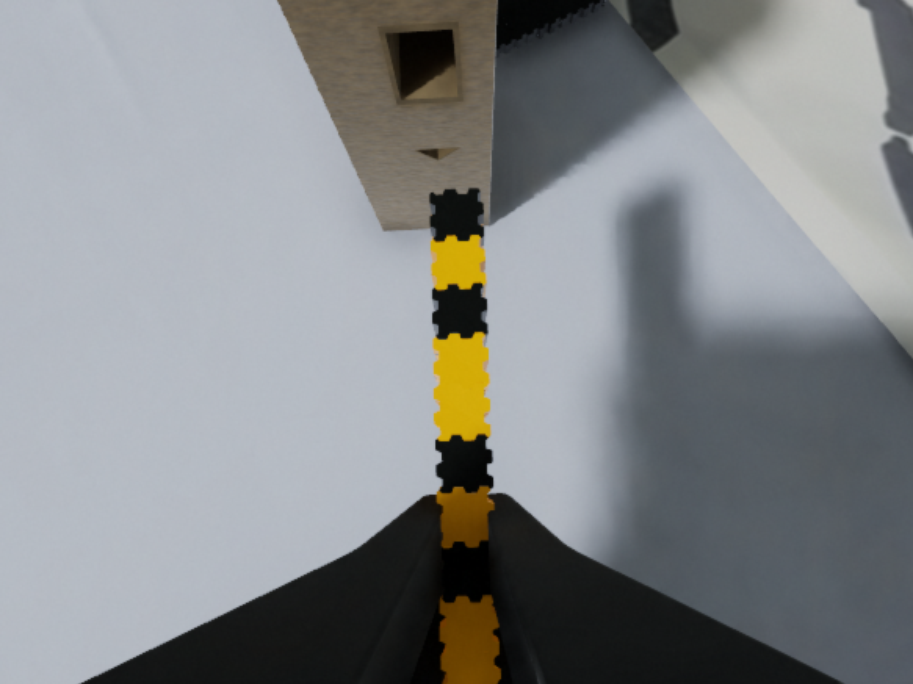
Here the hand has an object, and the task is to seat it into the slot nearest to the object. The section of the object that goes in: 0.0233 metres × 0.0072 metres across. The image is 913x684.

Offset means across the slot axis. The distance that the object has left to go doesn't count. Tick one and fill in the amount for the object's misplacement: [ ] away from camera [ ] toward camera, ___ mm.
Away from camera, 5 mm
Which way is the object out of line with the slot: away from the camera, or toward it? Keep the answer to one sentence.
It is out of line away from the camera.
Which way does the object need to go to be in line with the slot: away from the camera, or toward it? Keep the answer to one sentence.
It needs to go toward the camera.
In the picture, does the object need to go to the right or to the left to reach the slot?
It needs to go to the left.
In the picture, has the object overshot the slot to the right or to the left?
It has overshot to the right.
